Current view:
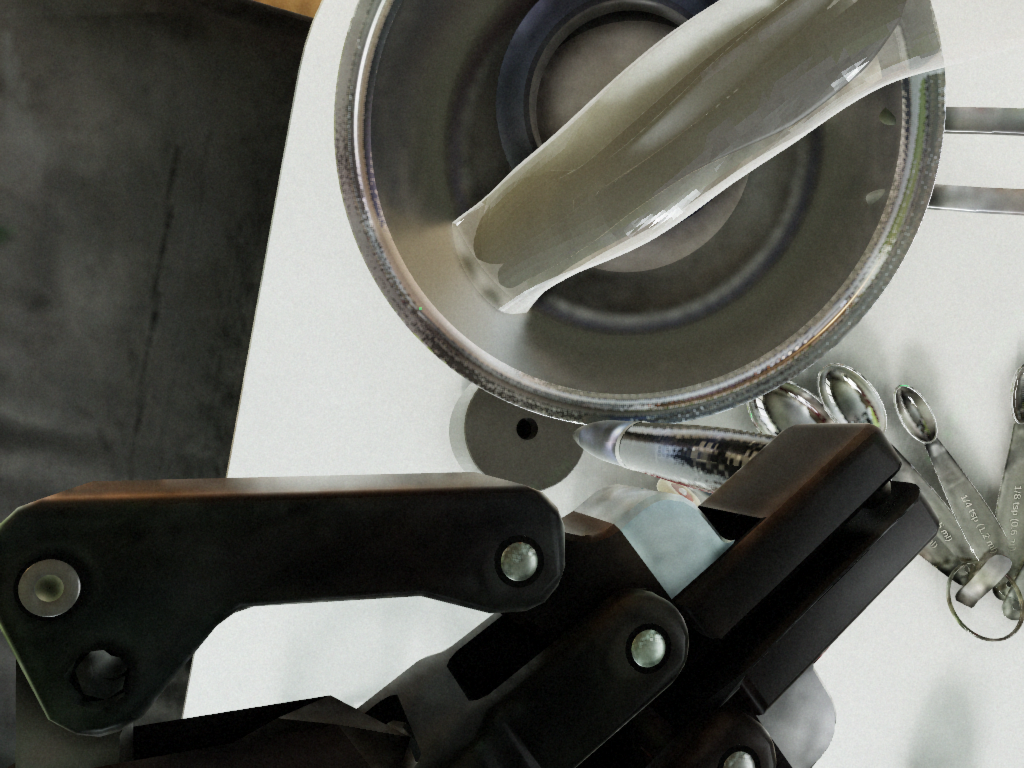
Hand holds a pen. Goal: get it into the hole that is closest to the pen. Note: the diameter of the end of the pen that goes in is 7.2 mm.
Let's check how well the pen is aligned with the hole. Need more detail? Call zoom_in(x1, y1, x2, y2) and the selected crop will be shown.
zoom_in(460, 360, 630, 530)
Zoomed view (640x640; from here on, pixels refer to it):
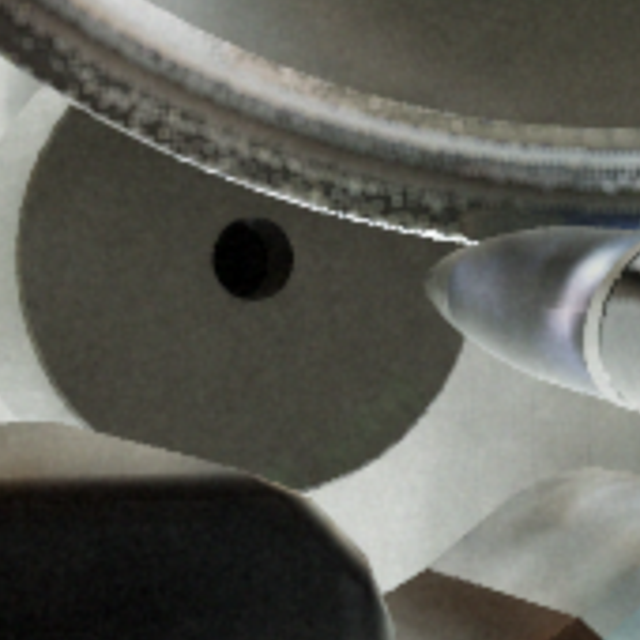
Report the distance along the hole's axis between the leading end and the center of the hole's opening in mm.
75.3 mm
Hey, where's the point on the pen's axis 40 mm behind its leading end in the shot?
(615, 314)
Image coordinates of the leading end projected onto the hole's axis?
(497, 229)
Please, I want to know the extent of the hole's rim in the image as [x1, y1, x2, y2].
[212, 216, 293, 300]
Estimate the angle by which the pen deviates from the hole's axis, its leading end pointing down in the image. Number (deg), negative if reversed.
-4
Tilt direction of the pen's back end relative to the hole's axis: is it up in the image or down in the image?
down
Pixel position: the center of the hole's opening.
(253, 258)
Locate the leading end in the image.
(443, 282)
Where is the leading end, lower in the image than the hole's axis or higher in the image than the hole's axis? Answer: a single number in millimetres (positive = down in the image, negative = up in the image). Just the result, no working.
4.3
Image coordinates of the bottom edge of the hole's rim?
(253, 300)
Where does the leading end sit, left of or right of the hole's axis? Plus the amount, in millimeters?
left, 4.6 mm
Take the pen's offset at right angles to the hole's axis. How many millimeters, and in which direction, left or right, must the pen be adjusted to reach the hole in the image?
4.6 mm, right
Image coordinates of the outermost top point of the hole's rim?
(253, 216)
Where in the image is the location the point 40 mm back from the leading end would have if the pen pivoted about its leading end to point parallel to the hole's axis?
(632, 268)
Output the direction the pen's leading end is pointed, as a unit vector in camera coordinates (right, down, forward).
[-0.21, 0.01, 0.98]
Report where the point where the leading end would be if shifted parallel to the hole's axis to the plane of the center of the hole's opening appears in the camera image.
(210, 299)
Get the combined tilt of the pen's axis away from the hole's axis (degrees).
5 degrees
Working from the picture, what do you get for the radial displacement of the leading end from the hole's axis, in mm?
6.3 mm
